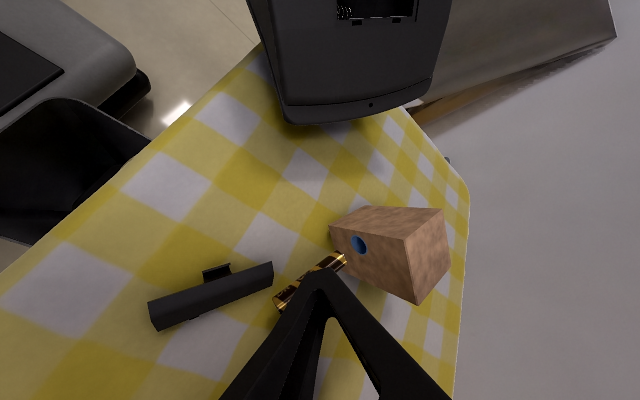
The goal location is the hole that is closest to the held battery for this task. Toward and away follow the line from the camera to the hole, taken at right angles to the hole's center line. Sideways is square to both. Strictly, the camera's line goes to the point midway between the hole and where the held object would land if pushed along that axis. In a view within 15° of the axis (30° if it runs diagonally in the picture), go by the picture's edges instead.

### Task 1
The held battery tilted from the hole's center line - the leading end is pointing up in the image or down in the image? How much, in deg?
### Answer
3 deg up

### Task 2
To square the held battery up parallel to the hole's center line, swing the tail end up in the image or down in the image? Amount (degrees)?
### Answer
3 deg up

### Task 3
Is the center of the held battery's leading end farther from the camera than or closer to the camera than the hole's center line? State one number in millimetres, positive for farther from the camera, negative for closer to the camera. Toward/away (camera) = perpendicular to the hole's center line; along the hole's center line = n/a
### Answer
1.6

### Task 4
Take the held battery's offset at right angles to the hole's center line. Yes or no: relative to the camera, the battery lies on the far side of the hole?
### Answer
Yes

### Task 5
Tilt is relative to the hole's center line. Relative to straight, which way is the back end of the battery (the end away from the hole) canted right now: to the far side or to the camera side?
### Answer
Far side

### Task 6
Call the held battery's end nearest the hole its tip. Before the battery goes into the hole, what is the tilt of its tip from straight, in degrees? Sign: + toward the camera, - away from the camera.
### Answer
+13°

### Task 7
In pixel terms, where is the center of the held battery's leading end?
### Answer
(343, 255)

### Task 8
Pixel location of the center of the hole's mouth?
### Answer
(358, 245)

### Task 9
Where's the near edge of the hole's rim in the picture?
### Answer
(363, 241)

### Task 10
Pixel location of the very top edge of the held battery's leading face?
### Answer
(337, 248)

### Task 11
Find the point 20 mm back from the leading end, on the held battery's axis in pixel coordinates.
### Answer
(315, 277)

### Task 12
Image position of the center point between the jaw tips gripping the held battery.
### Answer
(322, 279)

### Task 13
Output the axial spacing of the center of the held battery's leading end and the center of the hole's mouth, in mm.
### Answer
12.6

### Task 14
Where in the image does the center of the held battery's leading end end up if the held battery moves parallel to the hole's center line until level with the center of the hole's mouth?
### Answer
(357, 245)

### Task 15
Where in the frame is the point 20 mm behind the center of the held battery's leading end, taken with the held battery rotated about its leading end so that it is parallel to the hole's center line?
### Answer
(316, 273)

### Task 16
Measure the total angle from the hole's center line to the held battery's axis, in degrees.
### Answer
13
